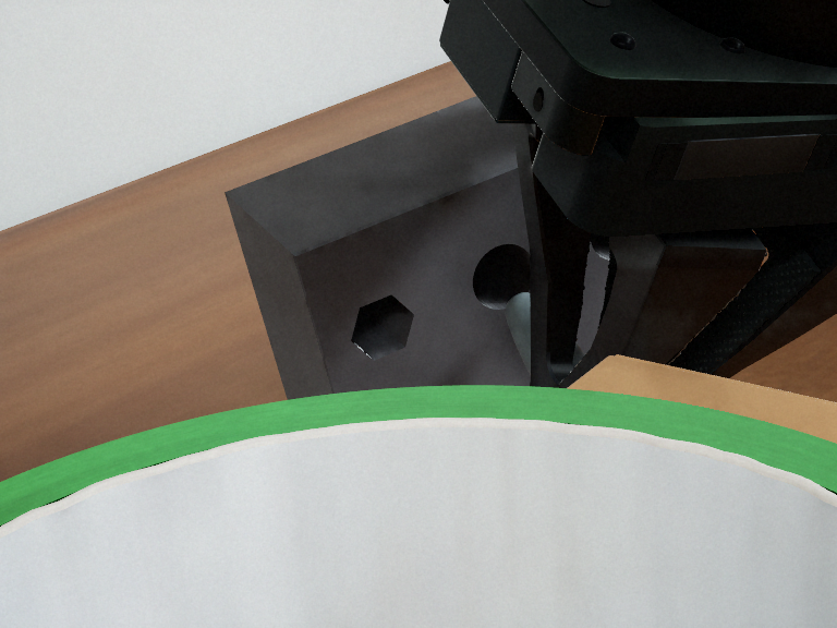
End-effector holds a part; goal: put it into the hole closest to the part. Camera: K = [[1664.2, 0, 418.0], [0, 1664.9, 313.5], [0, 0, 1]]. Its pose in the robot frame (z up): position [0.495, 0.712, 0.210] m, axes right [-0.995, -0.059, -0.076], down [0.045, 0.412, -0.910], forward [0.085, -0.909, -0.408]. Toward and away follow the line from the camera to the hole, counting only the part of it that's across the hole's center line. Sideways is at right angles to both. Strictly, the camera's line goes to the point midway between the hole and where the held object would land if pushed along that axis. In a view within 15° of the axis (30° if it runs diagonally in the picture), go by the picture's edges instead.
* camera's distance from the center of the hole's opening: 35.7 cm
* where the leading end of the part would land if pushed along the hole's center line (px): [510, 296]

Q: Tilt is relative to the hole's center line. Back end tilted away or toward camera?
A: away
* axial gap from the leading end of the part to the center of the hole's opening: 4 mm
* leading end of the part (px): [519, 302]

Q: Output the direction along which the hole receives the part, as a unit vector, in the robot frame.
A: [0.46, -0.89, 0.00]
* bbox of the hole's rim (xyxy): [472, 244, 534, 309]

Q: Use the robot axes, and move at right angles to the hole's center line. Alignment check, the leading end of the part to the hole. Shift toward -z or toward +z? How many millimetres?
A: +z, 5 mm
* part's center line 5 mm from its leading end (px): [528, 317]

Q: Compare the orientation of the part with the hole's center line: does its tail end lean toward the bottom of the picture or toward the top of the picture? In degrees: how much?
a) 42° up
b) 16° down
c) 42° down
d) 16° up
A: b

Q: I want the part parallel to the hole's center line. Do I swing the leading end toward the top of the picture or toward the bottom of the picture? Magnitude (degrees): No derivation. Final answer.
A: down, 16°

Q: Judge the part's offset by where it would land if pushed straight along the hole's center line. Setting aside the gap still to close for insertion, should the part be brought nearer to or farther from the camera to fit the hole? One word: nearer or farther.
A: nearer

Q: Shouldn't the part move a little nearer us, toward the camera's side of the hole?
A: Yes
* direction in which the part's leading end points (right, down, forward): [-0.36, -0.65, 0.68]

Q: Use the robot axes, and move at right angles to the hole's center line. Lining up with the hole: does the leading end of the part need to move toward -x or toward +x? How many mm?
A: +x, 1 mm
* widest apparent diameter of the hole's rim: 69 px
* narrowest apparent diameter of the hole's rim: 57 px

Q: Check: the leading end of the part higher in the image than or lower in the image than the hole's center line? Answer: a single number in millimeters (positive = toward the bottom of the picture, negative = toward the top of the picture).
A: 3
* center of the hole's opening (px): [503, 277]
